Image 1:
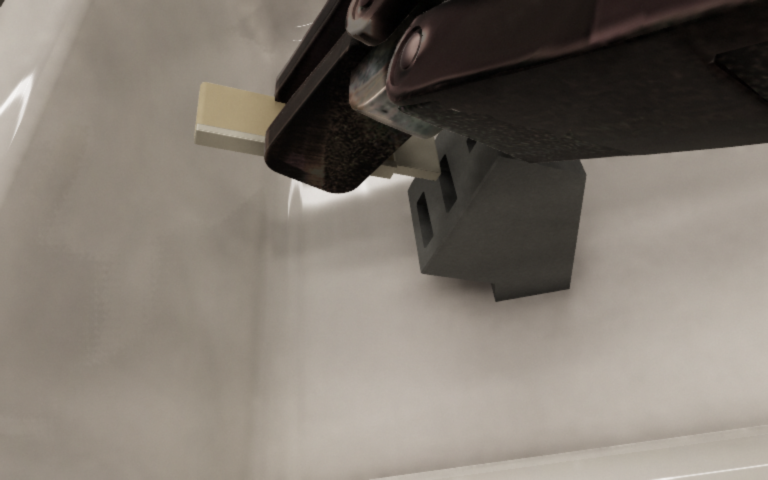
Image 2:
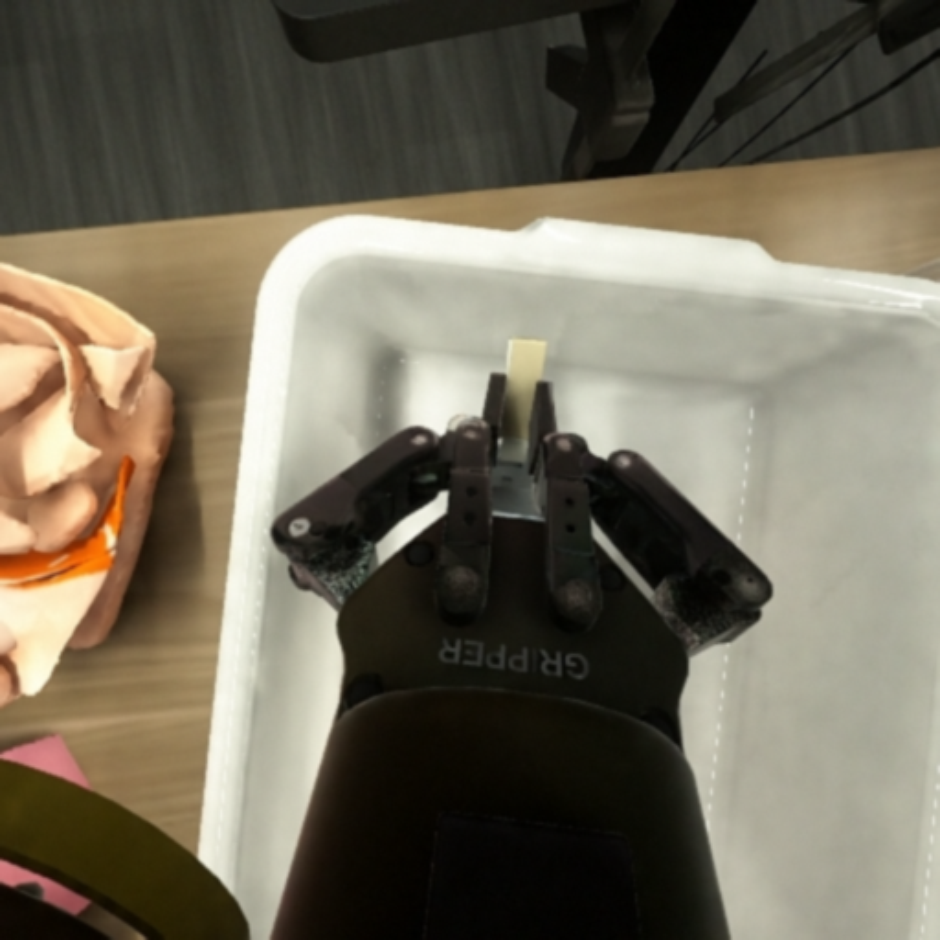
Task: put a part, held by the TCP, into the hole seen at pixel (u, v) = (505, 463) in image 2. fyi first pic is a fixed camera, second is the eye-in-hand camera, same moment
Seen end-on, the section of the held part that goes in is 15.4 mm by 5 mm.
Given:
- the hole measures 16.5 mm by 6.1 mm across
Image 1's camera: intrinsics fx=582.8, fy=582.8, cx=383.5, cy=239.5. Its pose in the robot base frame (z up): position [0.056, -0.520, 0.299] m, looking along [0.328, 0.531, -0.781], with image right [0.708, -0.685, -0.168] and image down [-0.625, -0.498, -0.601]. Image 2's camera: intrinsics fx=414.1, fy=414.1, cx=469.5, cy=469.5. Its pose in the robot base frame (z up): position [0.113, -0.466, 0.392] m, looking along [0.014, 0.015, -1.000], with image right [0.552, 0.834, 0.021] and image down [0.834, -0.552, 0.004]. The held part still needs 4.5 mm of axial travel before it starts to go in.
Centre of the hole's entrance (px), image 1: [446, 182]
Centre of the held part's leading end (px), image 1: [435, 158]
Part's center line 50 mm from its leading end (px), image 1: [224, 117]
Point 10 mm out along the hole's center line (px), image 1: [409, 175]
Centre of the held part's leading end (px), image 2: [512, 460]
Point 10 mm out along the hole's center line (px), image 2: [507, 445]
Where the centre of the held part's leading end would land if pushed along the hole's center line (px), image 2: [511, 468]
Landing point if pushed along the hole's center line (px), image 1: [452, 161]
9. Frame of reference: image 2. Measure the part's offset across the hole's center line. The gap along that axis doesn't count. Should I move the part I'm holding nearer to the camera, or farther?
I should move it farther.
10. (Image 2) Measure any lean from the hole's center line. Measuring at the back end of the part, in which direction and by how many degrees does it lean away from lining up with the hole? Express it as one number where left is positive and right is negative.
+2°
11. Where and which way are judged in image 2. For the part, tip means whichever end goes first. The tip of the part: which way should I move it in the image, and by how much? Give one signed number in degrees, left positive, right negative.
2°
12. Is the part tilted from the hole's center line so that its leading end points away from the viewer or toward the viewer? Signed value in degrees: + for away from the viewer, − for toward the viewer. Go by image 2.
1
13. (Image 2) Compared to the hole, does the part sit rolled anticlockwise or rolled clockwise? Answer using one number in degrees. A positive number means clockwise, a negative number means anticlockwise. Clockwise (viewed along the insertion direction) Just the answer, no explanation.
4
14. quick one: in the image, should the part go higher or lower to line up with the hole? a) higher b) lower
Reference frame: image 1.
b
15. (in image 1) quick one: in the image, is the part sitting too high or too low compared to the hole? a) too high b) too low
a
